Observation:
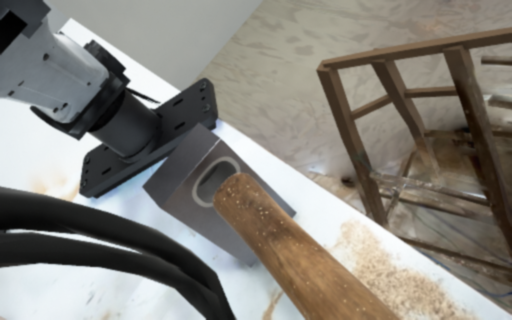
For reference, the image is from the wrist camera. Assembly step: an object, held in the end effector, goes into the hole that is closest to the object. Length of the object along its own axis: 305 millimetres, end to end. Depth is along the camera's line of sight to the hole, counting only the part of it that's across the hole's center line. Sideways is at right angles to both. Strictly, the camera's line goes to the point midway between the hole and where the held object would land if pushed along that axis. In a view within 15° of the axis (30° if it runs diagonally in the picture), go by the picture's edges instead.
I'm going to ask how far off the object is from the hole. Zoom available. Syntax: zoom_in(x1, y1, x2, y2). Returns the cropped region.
zoom_in(180, 70, 410, 300)
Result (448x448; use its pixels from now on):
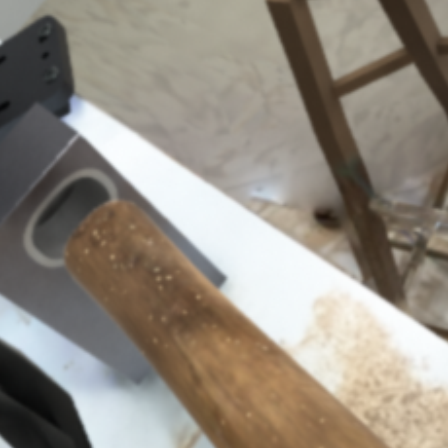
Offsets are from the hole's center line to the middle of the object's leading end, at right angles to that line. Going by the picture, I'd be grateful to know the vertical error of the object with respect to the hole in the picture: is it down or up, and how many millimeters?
Up, 2 mm
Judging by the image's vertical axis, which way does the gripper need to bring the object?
Down
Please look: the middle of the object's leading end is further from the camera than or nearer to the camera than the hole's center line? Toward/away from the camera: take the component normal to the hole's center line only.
Nearer
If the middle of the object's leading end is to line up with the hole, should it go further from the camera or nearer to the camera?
Further
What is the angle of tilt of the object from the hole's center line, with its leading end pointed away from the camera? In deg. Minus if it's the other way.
8.0
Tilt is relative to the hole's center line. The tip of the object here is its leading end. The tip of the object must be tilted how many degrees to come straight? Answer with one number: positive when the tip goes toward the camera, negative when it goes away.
+8.0°
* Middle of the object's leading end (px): [99, 235]
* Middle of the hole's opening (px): [72, 218]
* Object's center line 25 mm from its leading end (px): [132, 270]
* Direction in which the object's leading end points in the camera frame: [-0.45, -0.38, 0.81]
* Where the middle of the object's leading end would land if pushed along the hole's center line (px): [72, 212]
